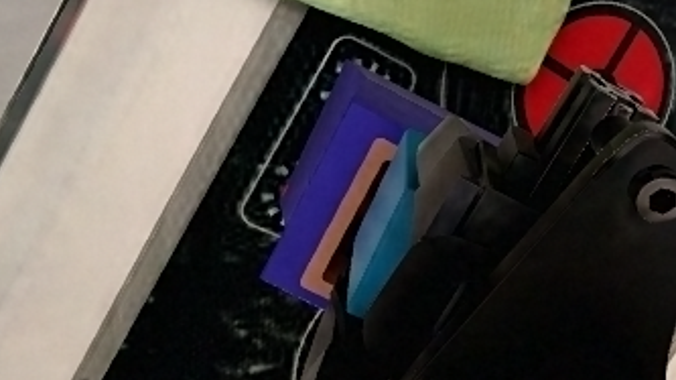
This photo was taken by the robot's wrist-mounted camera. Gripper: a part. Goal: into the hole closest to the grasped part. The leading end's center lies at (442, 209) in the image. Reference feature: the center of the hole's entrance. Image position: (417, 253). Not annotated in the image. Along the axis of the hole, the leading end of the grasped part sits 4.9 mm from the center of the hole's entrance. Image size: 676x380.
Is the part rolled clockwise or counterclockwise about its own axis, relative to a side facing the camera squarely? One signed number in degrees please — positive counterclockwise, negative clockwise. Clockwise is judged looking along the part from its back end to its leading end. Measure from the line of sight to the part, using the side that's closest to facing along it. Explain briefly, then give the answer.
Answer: Across its leading end, its midline runs from (379, 184) to (502, 232)
Square to the camera, that would run from (374, 215) to (510, 202)
So it's rolled about 30° clockwise
Answer: -30

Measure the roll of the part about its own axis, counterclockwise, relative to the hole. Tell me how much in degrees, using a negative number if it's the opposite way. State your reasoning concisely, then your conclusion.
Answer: Across its leading end, its midline runs from (379, 184) to (502, 232)
Matched to the hole, that would run from (381, 180) to (500, 236)
So it's rolled about 4° counterclockwise
Answer: 4

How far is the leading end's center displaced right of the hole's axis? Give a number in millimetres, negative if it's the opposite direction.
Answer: 4.7

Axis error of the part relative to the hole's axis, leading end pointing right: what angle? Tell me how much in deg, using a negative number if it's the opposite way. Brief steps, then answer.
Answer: Leading end at (442, 209)
10 mm back along its center line: (444, 231)
If it were straight, that would be at (441, 225)
The difference has a component of 3.9 px right
At about 4.78 px/mm, that's 3.9 / 4.78 = 0.8 mm
Its back end leans asin(0.8 / 10) = 5° that way, so its leading end points left
Answer: -5

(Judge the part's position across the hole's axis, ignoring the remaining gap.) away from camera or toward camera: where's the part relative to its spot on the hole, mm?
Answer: toward camera, 13.3 mm

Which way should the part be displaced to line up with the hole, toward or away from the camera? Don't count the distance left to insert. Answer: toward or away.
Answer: away

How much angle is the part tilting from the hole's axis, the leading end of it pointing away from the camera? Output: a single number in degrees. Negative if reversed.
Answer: -8

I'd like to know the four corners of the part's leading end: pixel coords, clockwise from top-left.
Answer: (407, 125), (533, 177), (473, 284), (353, 239)

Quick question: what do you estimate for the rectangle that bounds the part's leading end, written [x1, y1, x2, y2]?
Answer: [353, 125, 533, 284]

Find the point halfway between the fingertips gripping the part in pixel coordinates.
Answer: (440, 228)

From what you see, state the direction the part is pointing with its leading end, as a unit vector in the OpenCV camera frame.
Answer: [-0.03, -0.40, 0.92]

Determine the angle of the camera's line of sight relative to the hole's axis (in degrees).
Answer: 23

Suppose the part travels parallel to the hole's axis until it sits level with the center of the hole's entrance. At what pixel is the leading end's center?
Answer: (442, 201)
